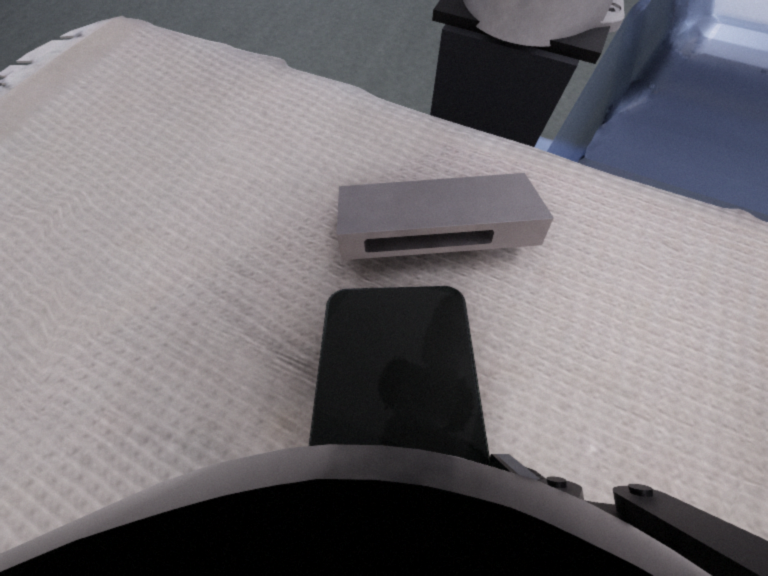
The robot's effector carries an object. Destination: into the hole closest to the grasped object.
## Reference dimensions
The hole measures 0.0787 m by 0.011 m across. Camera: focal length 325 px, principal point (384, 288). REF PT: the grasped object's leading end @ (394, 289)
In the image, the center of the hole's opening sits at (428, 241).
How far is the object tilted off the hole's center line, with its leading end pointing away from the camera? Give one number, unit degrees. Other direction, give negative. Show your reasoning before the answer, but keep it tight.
If it were straight, the object would be seen about 50° from end-on
It's seen about 57° from end-on
Its tail end leans 57 - 50 = 7° further from the camera, so its leading end points nearer to the camera
So: -7
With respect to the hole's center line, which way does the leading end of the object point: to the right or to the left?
right
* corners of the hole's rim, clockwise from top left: (363, 239), (495, 229), (491, 243), (365, 252)
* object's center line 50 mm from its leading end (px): (396, 376)
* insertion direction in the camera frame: [-0.06, -0.76, 0.65]
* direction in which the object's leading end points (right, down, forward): [0.01, -0.84, 0.55]
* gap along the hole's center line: 30.5 mm
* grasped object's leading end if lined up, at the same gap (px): (437, 278)
